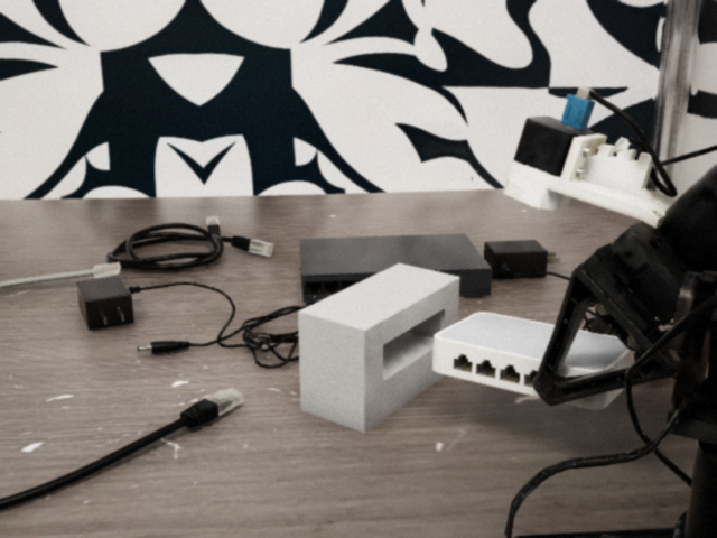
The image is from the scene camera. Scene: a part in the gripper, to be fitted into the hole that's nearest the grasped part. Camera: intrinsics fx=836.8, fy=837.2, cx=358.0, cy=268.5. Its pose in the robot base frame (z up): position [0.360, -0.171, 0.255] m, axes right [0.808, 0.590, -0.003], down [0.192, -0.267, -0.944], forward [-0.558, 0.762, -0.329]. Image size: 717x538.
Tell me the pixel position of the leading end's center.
[454, 339]
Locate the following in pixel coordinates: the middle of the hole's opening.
[415, 343]
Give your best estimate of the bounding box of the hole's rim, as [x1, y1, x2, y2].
[382, 308, 444, 381]
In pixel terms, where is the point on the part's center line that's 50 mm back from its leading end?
[531, 355]
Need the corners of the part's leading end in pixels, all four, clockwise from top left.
[431, 335], [477, 311], [475, 343], [429, 369]
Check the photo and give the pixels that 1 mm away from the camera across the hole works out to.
0.8
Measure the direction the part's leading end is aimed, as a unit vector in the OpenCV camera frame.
[-0.84, -0.15, 0.53]
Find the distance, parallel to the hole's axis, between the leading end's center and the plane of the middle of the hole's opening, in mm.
24.4 mm
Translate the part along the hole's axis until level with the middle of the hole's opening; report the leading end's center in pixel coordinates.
[421, 330]
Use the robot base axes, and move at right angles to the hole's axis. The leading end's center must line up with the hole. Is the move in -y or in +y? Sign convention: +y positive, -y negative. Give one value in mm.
-6.4
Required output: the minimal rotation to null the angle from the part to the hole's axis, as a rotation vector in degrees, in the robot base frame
[0, 2, -3]
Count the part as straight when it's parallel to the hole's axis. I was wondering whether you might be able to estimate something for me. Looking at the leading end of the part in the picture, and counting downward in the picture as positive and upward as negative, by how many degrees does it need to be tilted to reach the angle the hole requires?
-3°
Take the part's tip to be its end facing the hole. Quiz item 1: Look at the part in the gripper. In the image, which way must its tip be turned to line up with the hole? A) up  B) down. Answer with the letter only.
A
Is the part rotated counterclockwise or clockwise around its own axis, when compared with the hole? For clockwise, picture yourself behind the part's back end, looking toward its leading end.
Clockwise
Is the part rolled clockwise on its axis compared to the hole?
Yes
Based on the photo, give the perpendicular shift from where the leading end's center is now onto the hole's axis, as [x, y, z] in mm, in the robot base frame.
[0.0, -6.4, -6.8]
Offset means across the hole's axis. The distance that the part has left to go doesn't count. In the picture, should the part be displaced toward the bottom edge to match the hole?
Yes
